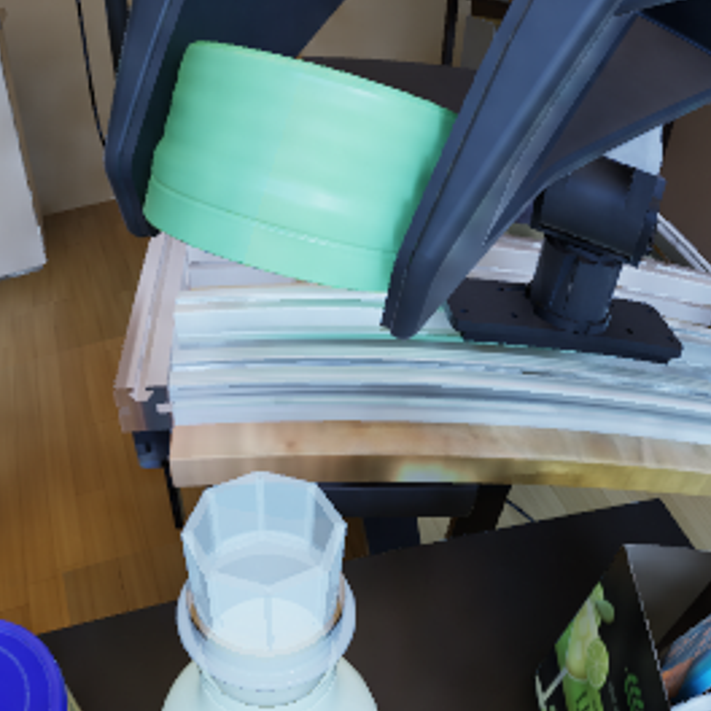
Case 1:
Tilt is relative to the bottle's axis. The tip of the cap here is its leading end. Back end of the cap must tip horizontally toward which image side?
Left

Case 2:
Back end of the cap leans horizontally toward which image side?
Right

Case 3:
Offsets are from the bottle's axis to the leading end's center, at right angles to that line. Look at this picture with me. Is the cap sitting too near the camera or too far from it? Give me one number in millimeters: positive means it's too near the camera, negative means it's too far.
-5.2 mm

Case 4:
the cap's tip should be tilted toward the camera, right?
no

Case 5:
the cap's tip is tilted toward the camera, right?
yes

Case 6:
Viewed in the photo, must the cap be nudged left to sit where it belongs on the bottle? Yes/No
Yes

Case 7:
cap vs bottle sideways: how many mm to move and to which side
2.3 mm, left

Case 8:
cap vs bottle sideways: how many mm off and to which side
2.3 mm, right
